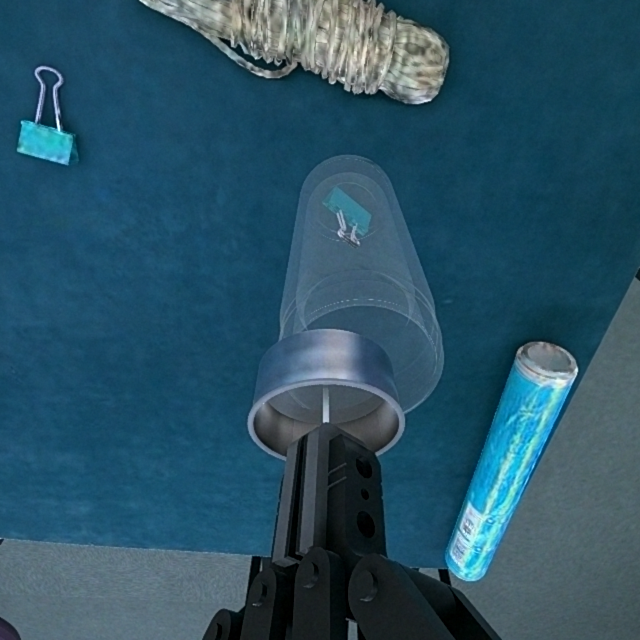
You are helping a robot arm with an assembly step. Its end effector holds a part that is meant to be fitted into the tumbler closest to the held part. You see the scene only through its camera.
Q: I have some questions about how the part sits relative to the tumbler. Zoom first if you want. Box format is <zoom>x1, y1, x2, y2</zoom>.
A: <zoom>110, 180, 460, 530</zoom>
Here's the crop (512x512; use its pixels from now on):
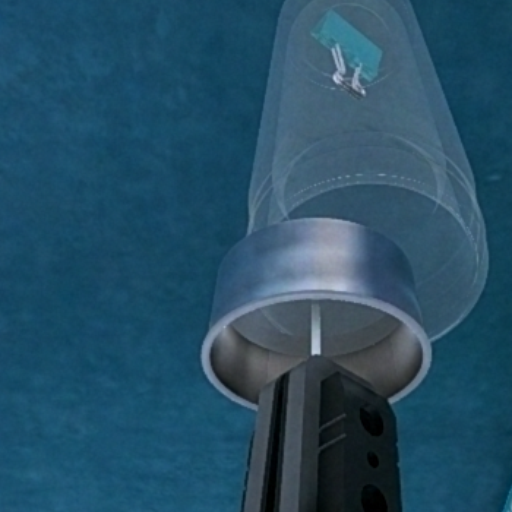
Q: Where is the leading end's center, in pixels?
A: x=315, y=285
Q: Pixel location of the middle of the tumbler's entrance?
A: x=367, y=275
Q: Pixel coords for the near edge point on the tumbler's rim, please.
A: x=366, y=184
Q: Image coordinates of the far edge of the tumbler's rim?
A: x=367, y=351
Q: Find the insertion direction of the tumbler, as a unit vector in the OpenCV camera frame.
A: [0.02, -0.55, 0.83]
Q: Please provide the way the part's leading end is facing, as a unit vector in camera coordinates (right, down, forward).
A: [0.00, -0.70, 0.71]
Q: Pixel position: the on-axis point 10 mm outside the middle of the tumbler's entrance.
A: x=369, y=301
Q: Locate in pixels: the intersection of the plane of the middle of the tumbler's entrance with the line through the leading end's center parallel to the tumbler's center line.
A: x=315, y=264
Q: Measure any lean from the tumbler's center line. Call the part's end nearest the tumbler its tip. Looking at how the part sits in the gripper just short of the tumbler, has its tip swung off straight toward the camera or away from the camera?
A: Its tip has swung 11° toward the camera.
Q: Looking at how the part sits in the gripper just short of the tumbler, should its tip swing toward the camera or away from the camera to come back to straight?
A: Its tip should swing 11° away from the camera.
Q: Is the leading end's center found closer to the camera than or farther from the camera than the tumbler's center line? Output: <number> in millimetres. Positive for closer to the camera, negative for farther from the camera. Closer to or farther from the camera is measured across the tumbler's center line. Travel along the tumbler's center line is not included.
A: +4.0
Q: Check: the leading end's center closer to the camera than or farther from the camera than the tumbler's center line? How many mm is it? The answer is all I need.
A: 4.0 mm closer
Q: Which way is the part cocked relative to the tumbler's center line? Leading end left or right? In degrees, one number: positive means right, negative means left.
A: -1
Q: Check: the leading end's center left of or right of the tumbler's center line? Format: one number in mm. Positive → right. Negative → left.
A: -12.9
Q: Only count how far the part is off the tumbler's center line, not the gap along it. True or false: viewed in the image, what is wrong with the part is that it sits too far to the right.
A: False
